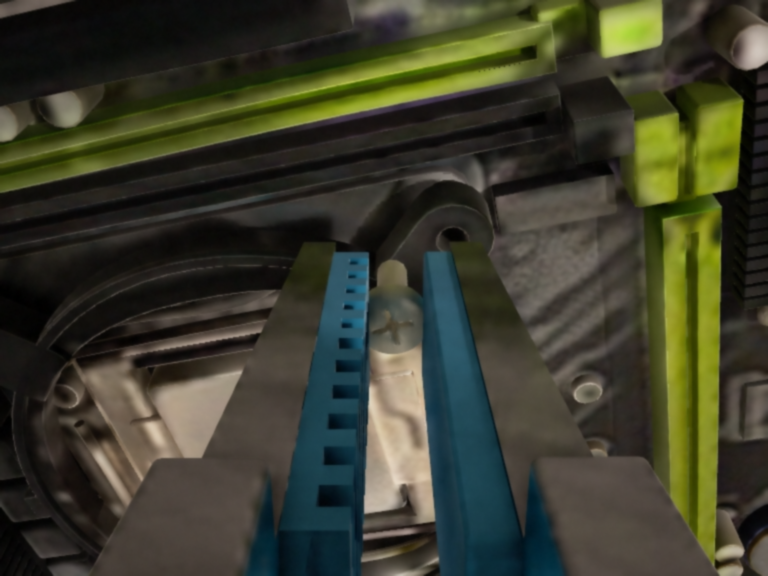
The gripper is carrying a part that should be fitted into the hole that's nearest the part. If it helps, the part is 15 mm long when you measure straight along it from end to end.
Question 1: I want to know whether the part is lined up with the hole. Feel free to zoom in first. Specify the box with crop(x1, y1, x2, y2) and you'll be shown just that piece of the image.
crop(290, 190, 500, 400)
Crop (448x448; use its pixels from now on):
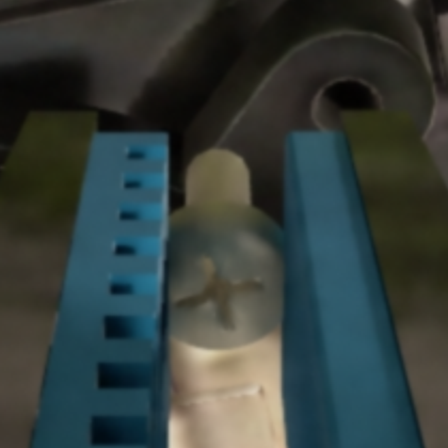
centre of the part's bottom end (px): [217, 175]
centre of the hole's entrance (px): [347, 108]
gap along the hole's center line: 7.9 mm
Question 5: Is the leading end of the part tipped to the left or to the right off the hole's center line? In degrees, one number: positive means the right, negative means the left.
-0.6
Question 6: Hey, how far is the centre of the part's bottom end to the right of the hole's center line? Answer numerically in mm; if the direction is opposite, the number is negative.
-8.6
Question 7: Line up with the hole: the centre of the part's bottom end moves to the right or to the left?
right
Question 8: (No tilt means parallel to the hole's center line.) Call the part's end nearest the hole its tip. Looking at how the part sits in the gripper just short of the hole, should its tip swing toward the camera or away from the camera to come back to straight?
Its tip should swing 8.3° toward the camera.
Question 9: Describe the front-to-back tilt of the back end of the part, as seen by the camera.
Leaning toward the camera
